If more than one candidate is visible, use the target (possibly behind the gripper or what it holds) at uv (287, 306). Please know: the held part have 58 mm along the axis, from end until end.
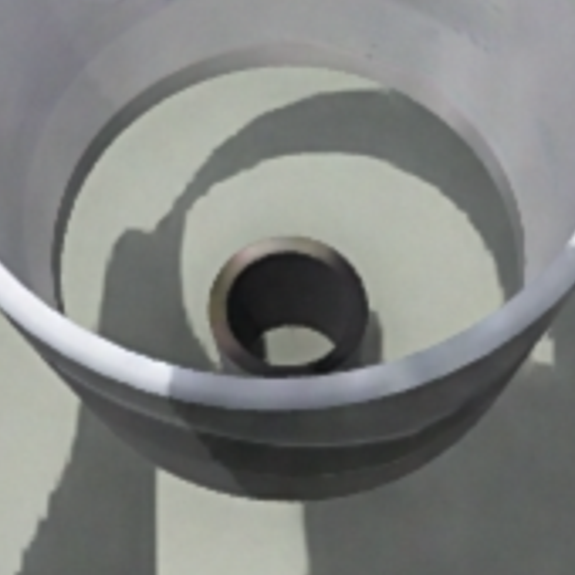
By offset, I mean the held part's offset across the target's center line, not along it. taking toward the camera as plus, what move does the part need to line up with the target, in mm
+3 mm

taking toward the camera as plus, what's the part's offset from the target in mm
-3 mm

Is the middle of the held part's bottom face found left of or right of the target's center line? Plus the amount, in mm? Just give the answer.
0 mm

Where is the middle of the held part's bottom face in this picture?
(289, 265)

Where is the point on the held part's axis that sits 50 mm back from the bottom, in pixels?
(277, 73)

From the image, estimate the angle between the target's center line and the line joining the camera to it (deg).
16°

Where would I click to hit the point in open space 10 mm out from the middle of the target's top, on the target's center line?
(286, 282)

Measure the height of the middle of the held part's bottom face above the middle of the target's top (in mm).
6 mm

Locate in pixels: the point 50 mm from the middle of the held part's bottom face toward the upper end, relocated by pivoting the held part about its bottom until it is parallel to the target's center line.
(277, 67)

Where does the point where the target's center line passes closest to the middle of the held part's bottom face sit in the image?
(286, 292)
